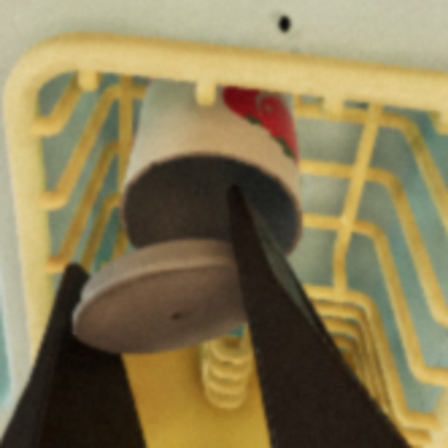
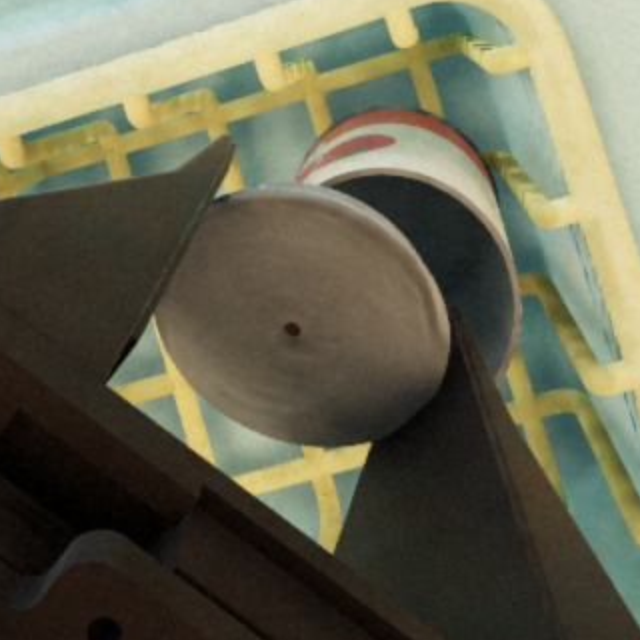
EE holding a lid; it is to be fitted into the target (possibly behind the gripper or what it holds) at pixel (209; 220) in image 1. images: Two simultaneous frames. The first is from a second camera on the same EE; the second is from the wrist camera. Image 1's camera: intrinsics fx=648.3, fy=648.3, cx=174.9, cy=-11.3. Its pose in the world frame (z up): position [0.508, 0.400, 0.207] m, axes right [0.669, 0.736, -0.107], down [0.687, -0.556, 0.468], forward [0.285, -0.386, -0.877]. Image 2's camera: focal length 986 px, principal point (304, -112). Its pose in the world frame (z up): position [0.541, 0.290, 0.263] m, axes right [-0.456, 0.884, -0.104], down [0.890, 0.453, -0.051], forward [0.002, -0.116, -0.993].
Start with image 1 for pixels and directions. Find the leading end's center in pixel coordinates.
(170, 282)
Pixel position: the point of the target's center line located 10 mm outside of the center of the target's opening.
(206, 254)
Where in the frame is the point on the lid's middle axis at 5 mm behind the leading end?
(173, 304)
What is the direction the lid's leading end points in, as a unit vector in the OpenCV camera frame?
[-0.17, -0.66, 0.73]
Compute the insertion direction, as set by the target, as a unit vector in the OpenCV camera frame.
[0.11, -0.47, 0.88]
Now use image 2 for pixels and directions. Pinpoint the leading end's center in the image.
(305, 294)
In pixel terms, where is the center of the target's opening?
(385, 301)
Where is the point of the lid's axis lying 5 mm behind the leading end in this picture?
(297, 317)
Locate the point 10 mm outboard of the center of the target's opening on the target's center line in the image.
(384, 325)
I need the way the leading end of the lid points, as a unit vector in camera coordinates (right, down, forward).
[0.23, -0.29, 0.93]
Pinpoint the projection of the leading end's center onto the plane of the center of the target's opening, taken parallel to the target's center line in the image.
(311, 272)
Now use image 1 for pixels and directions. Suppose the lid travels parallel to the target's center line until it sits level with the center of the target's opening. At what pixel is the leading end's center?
(175, 246)
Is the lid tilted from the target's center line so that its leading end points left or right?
left
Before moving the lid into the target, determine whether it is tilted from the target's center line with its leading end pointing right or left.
left
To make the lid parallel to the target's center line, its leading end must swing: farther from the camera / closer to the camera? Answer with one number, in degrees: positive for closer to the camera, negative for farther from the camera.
-13.5
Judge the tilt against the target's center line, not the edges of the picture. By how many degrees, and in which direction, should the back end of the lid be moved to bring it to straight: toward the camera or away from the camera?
13.5°, toward the camera
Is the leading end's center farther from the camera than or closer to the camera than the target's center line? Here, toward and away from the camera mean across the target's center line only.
farther
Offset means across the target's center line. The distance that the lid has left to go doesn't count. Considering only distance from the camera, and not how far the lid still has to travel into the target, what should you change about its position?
Move it closer to the camera
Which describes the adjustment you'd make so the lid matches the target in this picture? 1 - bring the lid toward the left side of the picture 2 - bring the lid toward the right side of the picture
2
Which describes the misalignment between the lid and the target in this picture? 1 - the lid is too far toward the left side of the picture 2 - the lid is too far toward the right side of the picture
1
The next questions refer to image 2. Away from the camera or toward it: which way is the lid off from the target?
toward
